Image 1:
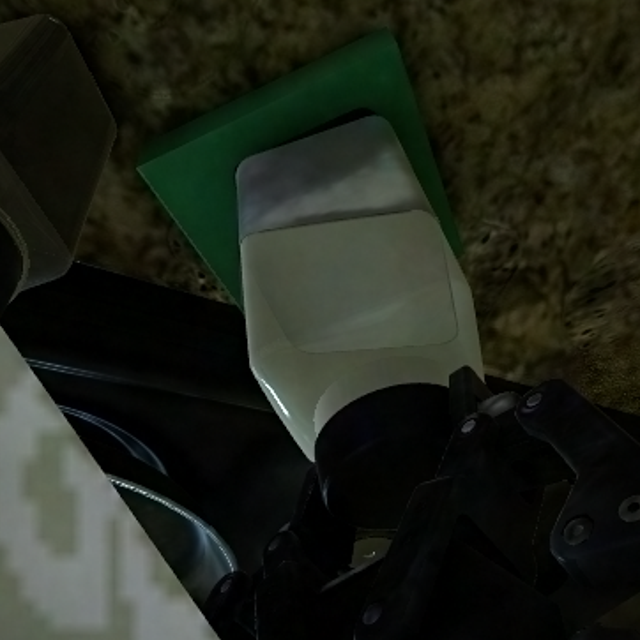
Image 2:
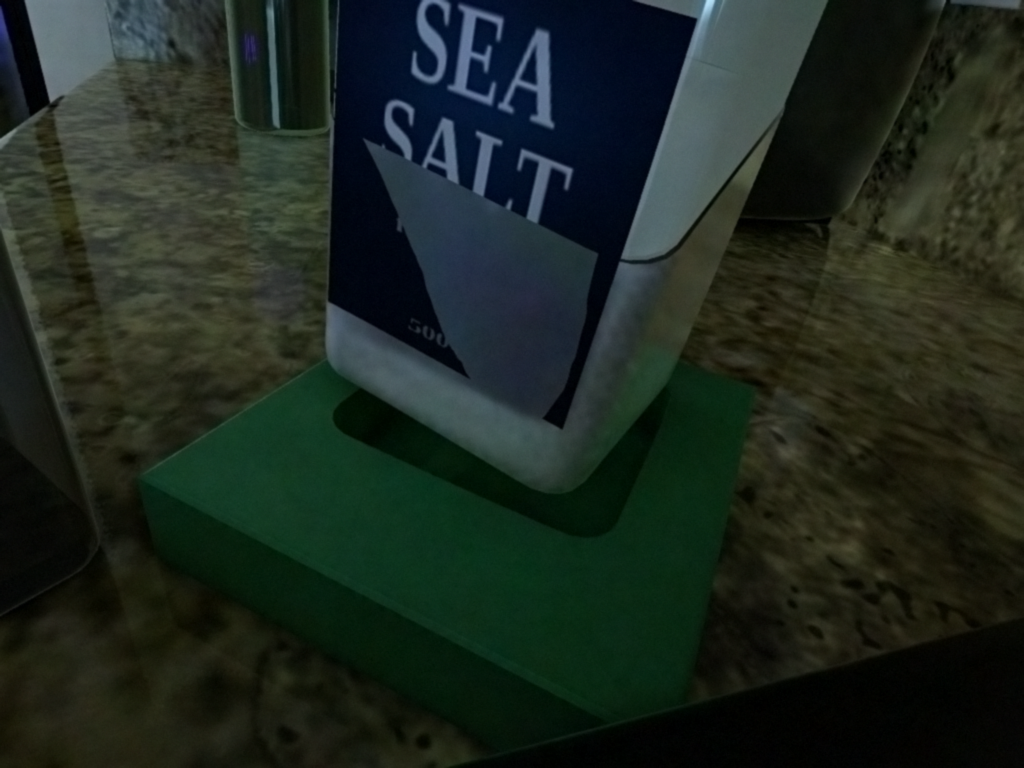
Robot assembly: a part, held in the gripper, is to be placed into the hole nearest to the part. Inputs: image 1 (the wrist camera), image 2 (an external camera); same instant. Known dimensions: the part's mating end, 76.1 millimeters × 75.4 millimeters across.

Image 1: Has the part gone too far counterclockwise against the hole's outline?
No

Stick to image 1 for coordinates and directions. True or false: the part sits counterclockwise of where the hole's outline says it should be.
False.
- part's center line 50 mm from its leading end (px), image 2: (549, 198)
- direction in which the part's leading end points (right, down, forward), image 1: [-0.20, -0.73, 0.65]
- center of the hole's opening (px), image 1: (330, 204)
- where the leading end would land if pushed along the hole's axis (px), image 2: (504, 395)
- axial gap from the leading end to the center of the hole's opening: 7.2 mm
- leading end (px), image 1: (330, 203)
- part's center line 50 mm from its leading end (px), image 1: (347, 263)
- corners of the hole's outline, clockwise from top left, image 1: (222, 170), (373, 99), (423, 234), (295, 289)
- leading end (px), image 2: (507, 374)
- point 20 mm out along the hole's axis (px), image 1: (334, 224)

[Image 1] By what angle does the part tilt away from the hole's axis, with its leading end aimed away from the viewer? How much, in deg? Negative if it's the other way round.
-3

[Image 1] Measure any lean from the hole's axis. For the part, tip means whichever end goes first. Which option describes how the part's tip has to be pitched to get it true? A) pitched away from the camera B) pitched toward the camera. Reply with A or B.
A
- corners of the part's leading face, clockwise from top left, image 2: (313, 366), (475, 289), (669, 380), (559, 511)
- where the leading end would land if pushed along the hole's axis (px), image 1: (328, 196)

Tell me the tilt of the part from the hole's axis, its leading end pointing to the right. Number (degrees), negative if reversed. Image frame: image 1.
-2

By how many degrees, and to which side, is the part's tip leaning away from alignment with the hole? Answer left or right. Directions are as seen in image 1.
2 degrees, left

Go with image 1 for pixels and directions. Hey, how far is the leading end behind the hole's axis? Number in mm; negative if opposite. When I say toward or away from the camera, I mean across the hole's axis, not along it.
-4.6

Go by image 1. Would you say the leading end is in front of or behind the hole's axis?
in front
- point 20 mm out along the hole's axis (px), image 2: (526, 341)
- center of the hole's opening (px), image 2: (516, 403)
